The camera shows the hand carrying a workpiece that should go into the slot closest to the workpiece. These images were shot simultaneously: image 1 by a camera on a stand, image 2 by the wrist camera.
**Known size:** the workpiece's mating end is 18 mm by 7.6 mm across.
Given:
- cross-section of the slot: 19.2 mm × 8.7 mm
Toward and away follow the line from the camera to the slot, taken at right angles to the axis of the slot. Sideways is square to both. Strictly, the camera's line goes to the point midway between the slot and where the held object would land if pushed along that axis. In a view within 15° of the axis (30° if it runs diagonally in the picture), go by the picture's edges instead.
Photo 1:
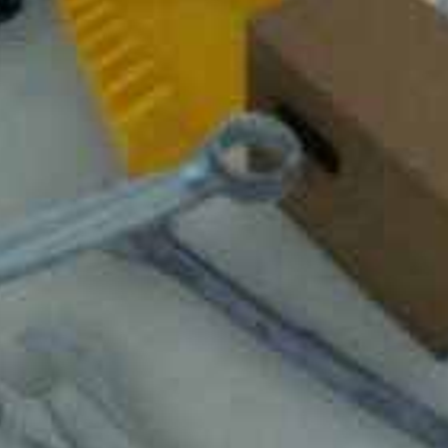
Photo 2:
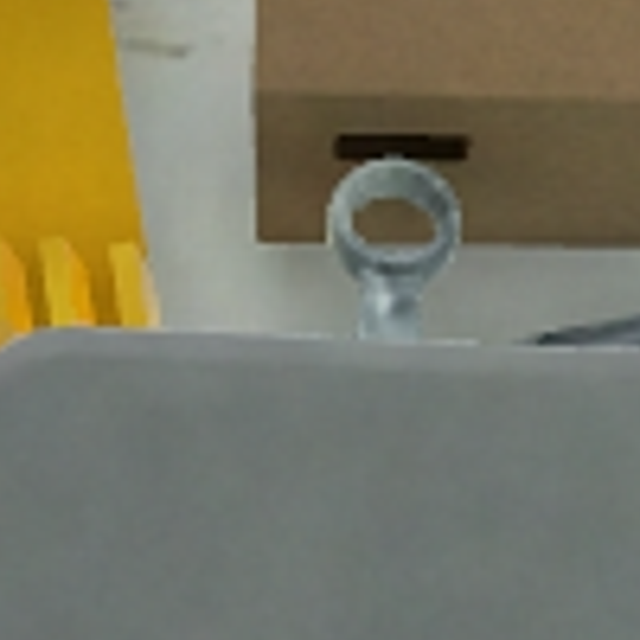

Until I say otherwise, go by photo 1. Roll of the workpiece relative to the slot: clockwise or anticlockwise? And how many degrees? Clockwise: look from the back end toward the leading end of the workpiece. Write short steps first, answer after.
Across its leading end, its midline runs from (277, 126) to (306, 159)
Matched to the slot, that would run from (277, 126) to (307, 159)
So it's rolled about 1° clockwise
Answer: 1 degree clockwise

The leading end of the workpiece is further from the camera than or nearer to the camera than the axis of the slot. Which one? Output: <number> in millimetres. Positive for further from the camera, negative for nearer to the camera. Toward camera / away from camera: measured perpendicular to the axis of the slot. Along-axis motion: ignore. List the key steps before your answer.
Photo 1: leading end at (291, 142), slot at (306, 137)
Photo 2: leading end at (396, 168), slot at (401, 148)
Let g be the gap along the axis, d the offset away from photo 1's camera, and s the offset downward in photo 1
s ≈ -0.5 mm
In photo 1 it looks 3.0 mm out along the axis: 0.9 g + 0.43 d = 3.0
In photo 2 it looks -0.7 mm across the axis (right is positive): -0.56 d + 0.83 s = -0.7
Solving: g = 3.1 mm, d = 0.5 mm
Answer: 0.5

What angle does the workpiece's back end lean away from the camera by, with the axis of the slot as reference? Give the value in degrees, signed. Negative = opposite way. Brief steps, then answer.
If it were straight, the workpiece would be seen about 66° from end-on
It's seen about 61° from end-on
Its back end leans 66 - 61 = 5° nearer to the camera, so its leading end points further from the camera
Answer: -5

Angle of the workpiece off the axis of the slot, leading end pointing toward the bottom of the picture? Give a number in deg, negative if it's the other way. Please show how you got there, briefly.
Leading end at (291, 142)
50 mm back along its center line: (51, 237)
If it were straight, that would be at (66, 273)
The difference has a component of 38.6 px toward the top of the picture
At about 6.11 px/mm, that's 38.6 / 6.11 = 6.3 mm
Its back end leans asin(6.3 / 50) = 7° that way, so its leading end points toward the bottom of the picture
Answer: 7
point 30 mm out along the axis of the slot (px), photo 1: (178, 213)
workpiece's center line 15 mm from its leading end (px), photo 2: (391, 262)
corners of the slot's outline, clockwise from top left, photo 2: (332, 133), (473, 136), (466, 163), (331, 160)
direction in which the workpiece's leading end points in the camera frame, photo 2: [0.03, -0.86, 0.51]
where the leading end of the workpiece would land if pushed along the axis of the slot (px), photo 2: (396, 148)
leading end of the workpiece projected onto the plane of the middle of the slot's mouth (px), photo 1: (303, 135)
